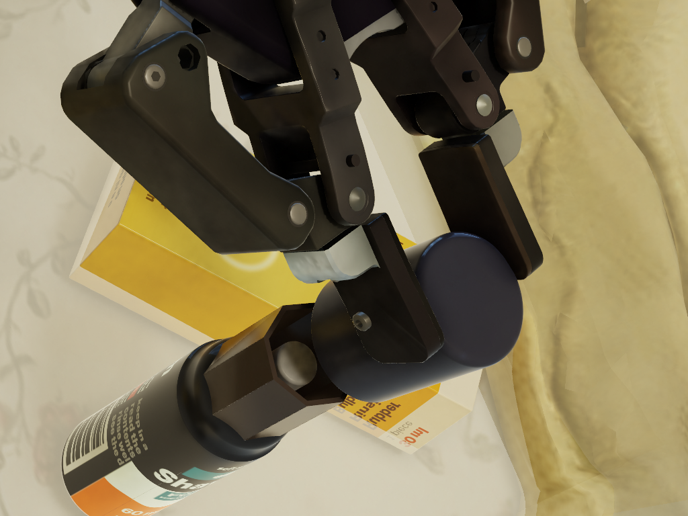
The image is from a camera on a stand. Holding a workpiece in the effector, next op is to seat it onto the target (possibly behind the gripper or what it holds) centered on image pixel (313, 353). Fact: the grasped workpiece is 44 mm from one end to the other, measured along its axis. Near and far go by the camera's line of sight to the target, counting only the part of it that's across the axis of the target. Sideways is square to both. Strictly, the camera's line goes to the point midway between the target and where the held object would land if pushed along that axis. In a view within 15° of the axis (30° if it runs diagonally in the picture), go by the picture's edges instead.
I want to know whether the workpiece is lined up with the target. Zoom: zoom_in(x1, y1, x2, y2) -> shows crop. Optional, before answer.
zoom_in(200, 166, 550, 516)
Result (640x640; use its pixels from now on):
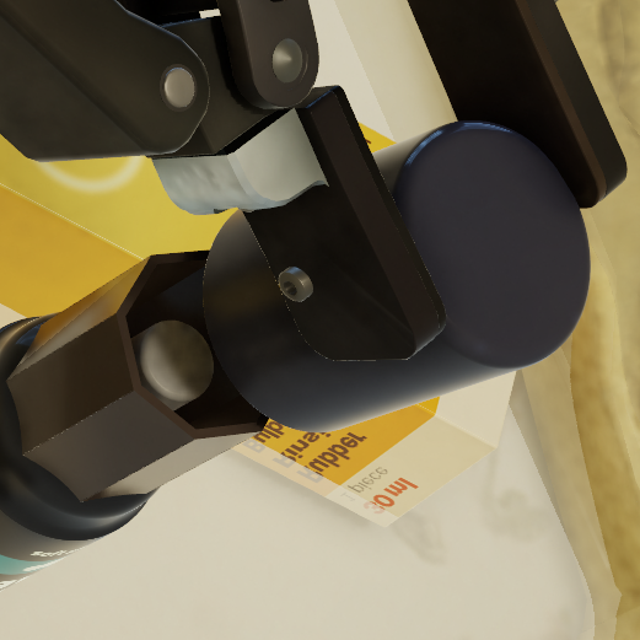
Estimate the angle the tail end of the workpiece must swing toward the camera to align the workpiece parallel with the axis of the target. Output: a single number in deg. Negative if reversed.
3
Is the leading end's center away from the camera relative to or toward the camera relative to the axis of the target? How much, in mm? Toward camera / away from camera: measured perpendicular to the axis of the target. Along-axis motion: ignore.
Away, 13.2 mm
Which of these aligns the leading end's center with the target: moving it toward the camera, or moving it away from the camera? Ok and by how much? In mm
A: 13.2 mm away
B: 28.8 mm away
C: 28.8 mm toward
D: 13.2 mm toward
D
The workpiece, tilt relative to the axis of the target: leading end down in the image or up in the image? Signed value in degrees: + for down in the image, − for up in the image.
-6
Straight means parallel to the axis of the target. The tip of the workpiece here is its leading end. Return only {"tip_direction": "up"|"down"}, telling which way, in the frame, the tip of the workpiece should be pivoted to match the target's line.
{"tip_direction": "down"}
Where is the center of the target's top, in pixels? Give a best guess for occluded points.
(206, 342)
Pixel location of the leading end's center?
(301, 312)
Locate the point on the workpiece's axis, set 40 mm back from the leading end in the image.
(482, 246)
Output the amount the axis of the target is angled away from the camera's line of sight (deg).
35°
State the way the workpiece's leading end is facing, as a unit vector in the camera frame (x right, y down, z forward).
[-0.59, 0.24, 0.77]
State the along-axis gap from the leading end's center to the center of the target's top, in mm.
5.1 mm
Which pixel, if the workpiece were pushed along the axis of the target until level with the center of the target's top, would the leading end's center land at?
(283, 322)
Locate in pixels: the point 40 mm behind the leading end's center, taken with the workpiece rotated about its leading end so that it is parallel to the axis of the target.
(456, 223)
